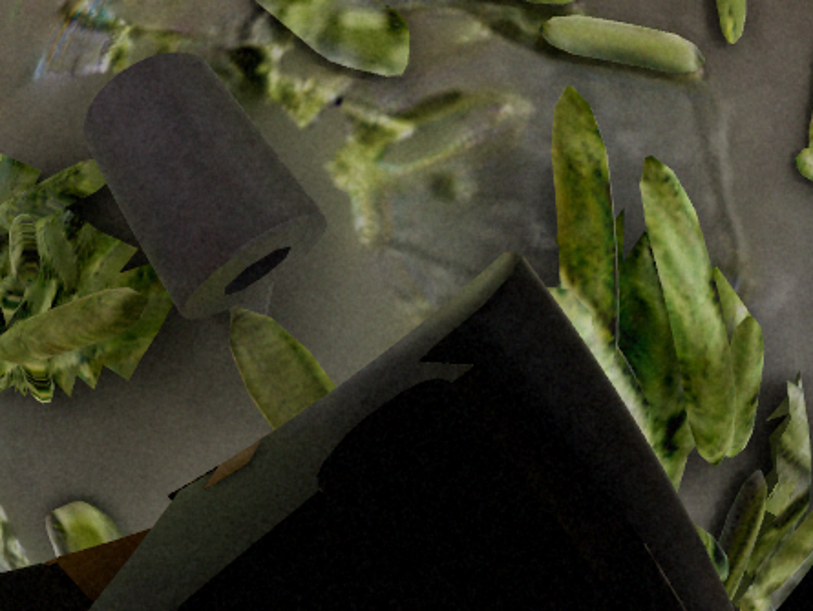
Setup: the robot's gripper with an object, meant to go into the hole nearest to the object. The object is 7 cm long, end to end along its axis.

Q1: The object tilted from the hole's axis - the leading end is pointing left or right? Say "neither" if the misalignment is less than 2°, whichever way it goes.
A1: neither
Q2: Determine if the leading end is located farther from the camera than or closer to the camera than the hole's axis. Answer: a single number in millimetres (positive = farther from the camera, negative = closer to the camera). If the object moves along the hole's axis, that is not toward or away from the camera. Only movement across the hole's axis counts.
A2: 4.2
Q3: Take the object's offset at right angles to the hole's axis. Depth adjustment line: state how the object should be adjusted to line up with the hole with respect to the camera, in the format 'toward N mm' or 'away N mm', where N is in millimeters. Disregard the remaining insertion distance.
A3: toward 4.2 mm
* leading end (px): (234, 310)
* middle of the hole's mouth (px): (257, 271)
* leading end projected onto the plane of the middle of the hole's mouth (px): (226, 298)
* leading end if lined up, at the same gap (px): (265, 284)
